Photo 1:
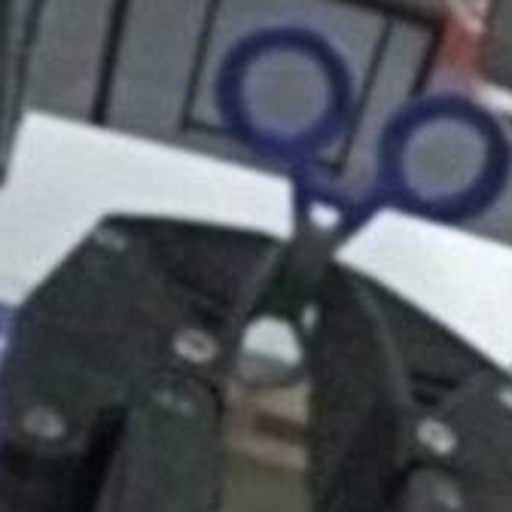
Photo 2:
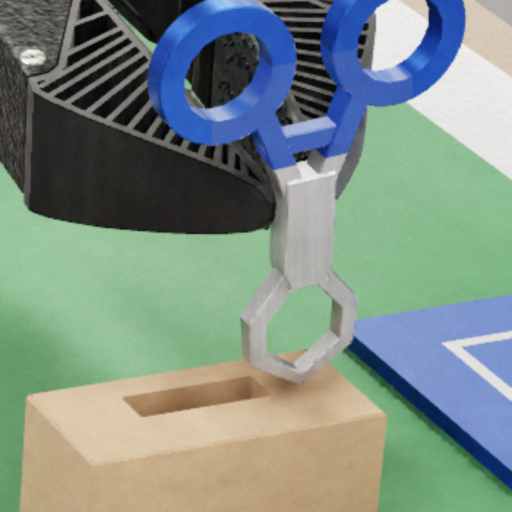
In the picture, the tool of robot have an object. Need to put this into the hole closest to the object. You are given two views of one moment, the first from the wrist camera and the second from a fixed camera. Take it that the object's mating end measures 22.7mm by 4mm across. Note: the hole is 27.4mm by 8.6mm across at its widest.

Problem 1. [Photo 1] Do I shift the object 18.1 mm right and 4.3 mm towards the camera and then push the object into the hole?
Not yet. Tilt the object's tail end 5° left and 4° towards the camera, pivoting on its leading end. Then make that move, and slide it straight in.
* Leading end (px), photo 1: (247, 388)
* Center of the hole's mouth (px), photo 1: (310, 436)
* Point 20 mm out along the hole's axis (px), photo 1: (336, 375)
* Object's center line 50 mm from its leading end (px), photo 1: (329, 206)
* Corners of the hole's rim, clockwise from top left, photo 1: (257, 409), (365, 439), (364, 464), (252, 434)
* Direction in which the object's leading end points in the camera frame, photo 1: [-0.36, 0.81, 0.46]
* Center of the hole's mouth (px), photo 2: (196, 396)
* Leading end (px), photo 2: (297, 379)
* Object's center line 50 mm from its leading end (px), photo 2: (305, 144)
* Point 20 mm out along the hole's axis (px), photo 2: (204, 299)
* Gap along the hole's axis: 3.7 mm
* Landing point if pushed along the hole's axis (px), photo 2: (295, 397)
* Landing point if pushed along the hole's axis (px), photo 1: (243, 399)
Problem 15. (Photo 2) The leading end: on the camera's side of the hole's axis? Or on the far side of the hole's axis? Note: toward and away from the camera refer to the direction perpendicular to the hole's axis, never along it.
Far side
